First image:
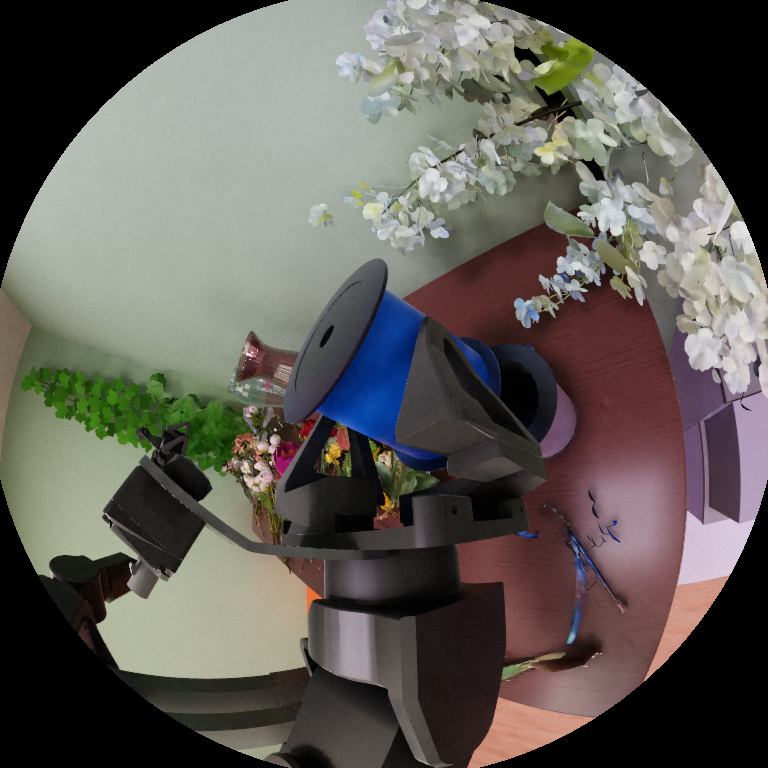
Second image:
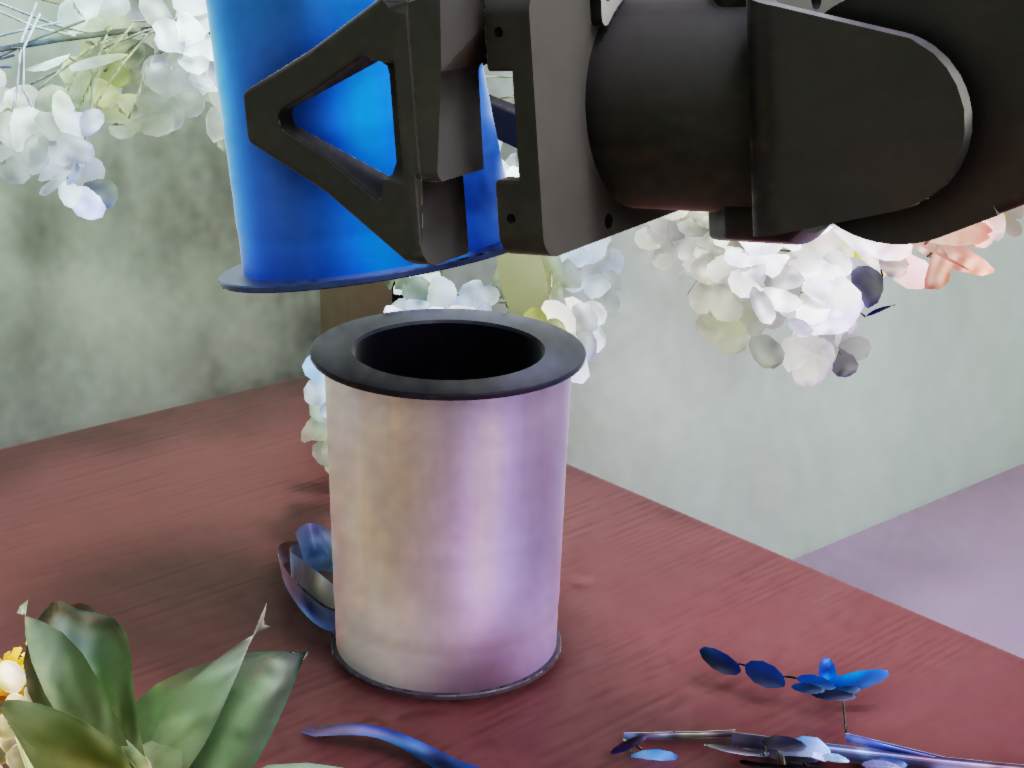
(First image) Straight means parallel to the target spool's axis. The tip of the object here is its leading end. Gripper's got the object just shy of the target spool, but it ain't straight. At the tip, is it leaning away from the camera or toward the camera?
Toward
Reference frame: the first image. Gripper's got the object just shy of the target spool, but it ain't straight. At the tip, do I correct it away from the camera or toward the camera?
Away
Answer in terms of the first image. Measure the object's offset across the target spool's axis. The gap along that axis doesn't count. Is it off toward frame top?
No
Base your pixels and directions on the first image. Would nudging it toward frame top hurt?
No
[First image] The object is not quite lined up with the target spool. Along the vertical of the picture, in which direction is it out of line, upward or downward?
Downward
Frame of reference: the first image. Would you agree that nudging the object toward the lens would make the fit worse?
No
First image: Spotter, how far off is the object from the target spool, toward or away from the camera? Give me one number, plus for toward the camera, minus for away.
-24 mm
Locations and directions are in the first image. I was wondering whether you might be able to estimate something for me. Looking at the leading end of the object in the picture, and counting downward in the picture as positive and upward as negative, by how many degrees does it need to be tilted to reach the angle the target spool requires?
-9°
